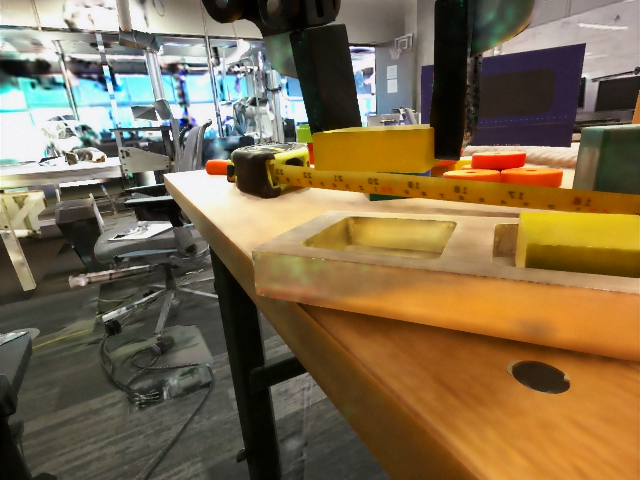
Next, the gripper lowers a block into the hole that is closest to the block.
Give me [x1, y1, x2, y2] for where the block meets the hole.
[250, 80, 520, 350]
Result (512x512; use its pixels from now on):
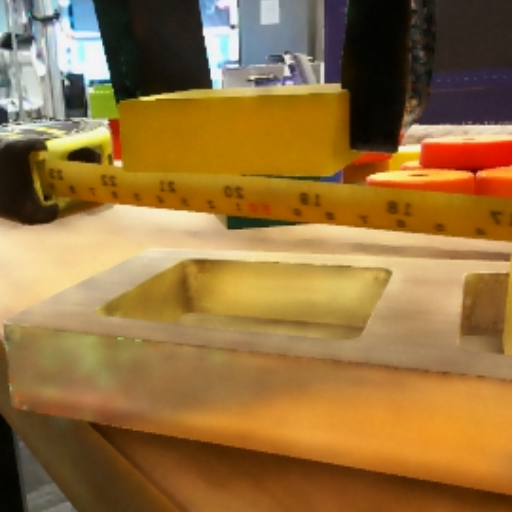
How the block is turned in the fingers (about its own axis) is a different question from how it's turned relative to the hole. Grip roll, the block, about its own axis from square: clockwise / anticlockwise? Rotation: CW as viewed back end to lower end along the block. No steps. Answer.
anticlockwise
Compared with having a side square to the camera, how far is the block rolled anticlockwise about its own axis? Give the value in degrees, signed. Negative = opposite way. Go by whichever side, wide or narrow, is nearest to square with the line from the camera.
-19
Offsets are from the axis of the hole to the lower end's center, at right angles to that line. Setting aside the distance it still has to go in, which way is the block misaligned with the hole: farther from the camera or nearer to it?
Farther
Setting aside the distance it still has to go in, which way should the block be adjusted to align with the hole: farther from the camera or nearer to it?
Nearer
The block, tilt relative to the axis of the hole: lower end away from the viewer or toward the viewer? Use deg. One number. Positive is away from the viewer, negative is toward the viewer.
3
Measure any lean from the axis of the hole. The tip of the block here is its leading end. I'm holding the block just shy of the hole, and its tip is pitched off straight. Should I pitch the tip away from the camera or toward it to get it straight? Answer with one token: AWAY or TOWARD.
TOWARD
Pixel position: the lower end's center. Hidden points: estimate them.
(250, 161)
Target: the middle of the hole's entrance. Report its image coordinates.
(251, 291)
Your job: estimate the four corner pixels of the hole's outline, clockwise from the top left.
(88, 317), (184, 258), (394, 267), (358, 343)
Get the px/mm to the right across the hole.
6.2
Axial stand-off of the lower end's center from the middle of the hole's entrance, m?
0.0206 m
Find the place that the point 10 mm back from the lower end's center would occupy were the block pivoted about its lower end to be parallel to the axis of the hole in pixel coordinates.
(249, 94)
